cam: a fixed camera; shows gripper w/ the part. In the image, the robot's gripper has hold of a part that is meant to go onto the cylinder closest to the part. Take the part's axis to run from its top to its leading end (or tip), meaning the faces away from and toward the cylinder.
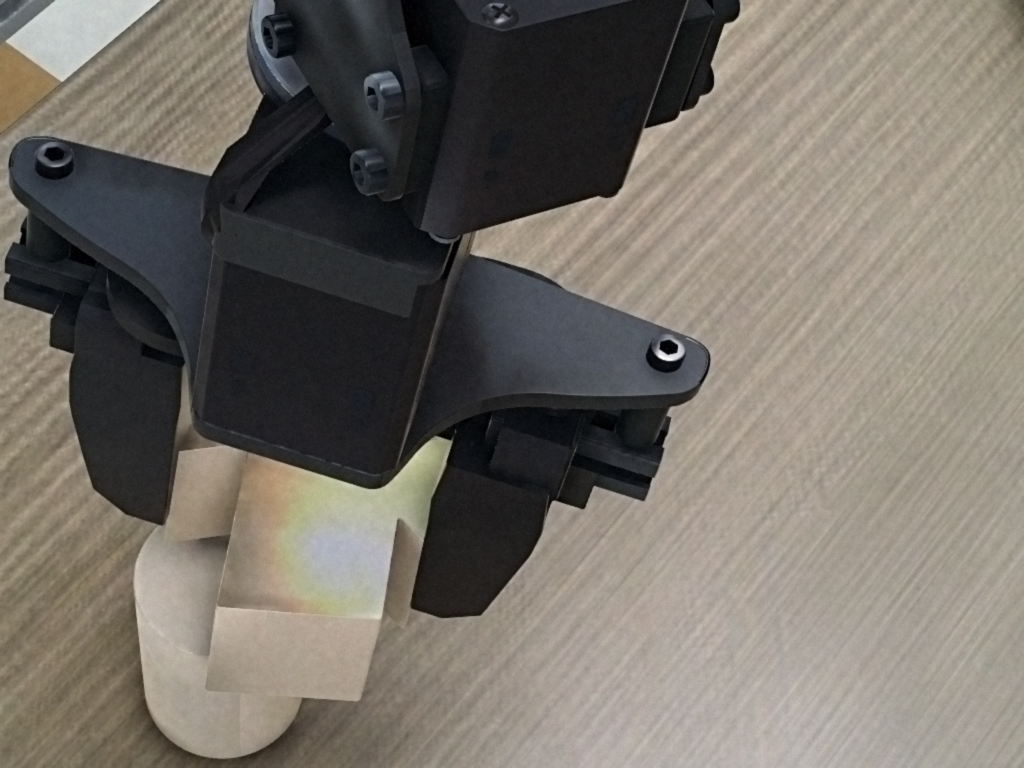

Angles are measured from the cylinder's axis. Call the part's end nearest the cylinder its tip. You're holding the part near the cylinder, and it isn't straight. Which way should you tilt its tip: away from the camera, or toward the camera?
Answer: away
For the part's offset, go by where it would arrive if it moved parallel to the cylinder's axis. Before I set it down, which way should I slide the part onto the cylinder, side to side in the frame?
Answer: Left
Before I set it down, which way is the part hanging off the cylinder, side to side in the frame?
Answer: Right
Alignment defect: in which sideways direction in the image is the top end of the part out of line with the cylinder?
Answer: Right
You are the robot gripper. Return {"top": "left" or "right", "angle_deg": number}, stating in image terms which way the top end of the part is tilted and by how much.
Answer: {"top": "right", "angle_deg": 4}
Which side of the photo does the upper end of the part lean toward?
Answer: The right.
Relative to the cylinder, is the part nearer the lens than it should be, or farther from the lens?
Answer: Farther
